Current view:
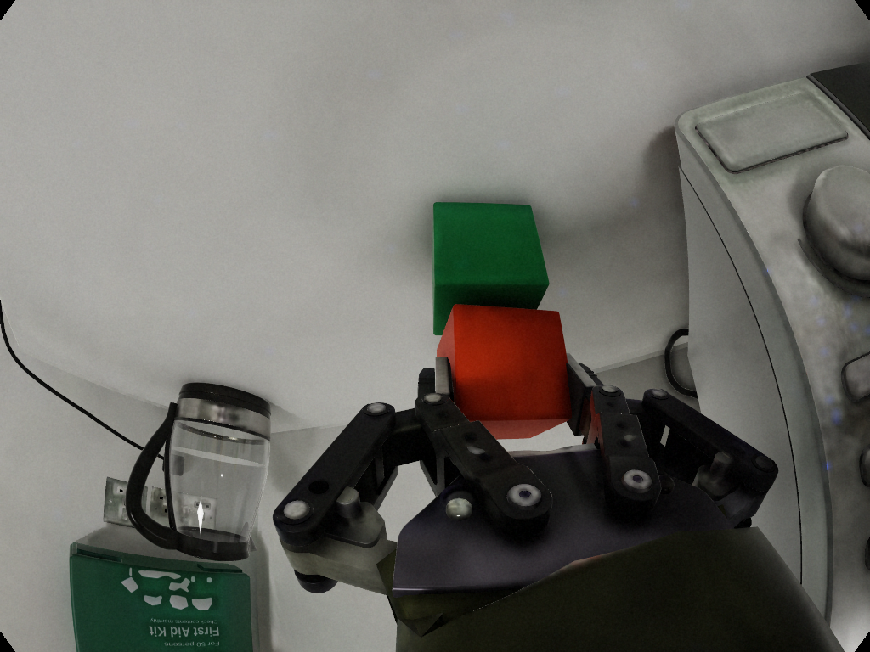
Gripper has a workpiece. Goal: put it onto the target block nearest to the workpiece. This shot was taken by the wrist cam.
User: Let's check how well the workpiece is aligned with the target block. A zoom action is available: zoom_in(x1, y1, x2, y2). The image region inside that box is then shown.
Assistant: zoom_in(430, 250, 640, 460)
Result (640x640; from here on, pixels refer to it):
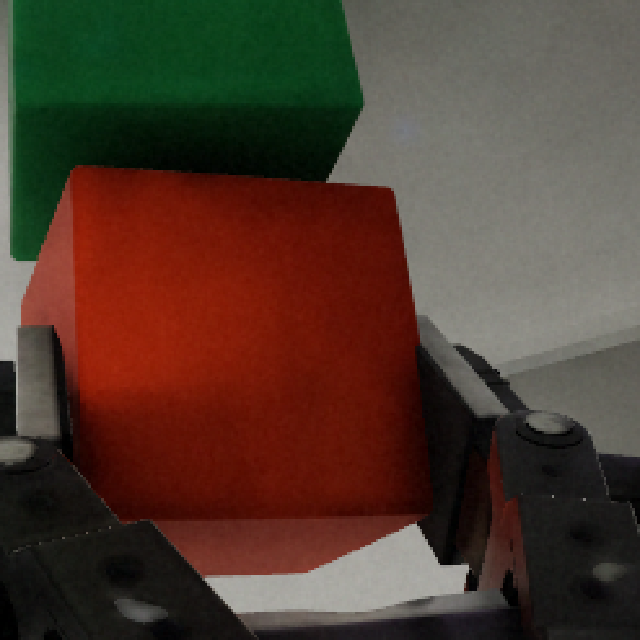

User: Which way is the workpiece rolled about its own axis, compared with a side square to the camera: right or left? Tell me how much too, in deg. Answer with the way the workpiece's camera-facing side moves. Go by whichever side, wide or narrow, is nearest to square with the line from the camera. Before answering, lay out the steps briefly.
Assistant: Across its leading end, its midline runs from [42, 239] to [334, 254]
Square to the camera, that would run from [42, 260] to [345, 233]
So it's rolled about 19° right
So: 19° right

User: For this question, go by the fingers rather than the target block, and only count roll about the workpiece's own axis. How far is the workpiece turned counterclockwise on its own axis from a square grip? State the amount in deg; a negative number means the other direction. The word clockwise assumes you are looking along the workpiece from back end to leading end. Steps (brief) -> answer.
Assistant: Across its leading end, its midline runs from [42, 239] to [334, 254]
Square in the fingers, that would run from [40, 250] to [341, 244]
So it's rolled about 9° clockwise
So: -9

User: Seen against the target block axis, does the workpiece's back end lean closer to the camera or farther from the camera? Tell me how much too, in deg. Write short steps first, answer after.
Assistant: Leading end at [193, 247]
30 mm back along its center line: [208, 425]
If it were straight, that would be at [209, 424]
The difference has a component of 1.0 px farther from the camera
At about 1.94 px/mm, that's 1.0 / 1.94 = 0.5 mm
Its back end leans asin(0.5 / 30) = 1° that way, so its leading end points closer to the camera
So: 1° farther

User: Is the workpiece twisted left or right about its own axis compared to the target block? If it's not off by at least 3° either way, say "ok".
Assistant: right

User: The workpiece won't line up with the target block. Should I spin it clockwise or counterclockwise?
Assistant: Spin it 7° counterclockwise.

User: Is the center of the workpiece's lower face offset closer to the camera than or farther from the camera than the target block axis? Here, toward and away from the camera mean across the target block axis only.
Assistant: farther

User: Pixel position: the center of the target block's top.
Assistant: [171, 193]

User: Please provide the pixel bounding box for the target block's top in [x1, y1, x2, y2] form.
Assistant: [9, 102, 369, 264]

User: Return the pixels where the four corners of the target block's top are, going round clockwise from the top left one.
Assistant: [13, 102], [369, 106], [289, 262], [9, 264]

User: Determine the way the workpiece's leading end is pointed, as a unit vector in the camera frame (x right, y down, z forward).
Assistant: [-0.01, -0.89, 0.45]

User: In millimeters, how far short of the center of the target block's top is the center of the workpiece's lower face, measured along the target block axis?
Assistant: 4.6 mm

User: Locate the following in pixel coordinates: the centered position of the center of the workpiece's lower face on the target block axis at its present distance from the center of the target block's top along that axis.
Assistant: [174, 219]

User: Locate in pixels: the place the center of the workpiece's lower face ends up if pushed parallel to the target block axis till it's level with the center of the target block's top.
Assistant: [191, 222]
